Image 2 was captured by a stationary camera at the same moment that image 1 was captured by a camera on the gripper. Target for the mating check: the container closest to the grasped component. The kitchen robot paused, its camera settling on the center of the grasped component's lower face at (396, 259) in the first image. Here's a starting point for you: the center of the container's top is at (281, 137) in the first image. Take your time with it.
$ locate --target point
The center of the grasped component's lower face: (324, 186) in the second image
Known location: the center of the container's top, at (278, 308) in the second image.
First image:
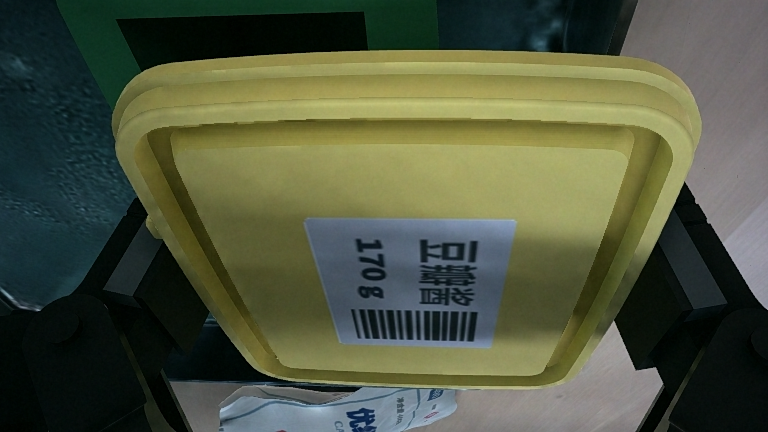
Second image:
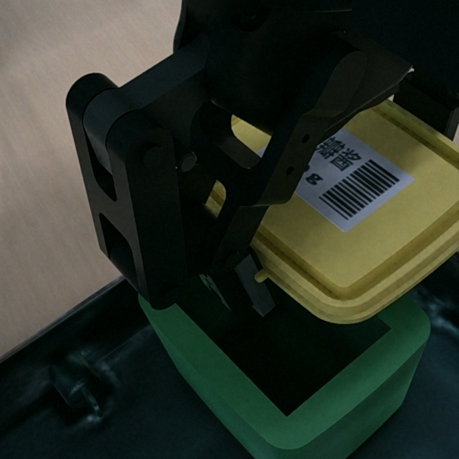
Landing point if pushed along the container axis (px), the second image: (325, 253)
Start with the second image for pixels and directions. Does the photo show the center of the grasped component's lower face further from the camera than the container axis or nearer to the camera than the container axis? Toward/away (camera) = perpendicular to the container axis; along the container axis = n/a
Further
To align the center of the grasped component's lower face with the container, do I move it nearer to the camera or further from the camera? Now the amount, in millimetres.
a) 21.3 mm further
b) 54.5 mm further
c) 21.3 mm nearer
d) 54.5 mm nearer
c
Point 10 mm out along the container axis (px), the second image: (277, 291)
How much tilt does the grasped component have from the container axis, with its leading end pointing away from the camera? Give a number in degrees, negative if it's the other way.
1
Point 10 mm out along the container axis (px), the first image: (274, 172)
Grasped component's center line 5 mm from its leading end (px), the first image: (395, 285)
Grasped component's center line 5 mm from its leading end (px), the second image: (324, 175)
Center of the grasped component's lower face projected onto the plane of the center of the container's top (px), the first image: (402, 116)
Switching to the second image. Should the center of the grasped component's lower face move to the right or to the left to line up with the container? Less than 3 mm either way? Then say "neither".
Left
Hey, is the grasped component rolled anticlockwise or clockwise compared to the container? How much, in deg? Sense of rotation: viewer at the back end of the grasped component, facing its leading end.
1° anticlockwise
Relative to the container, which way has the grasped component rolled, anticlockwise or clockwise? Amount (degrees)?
1° anticlockwise
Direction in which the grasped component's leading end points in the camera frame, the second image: [0.11, 0.61, 0.78]
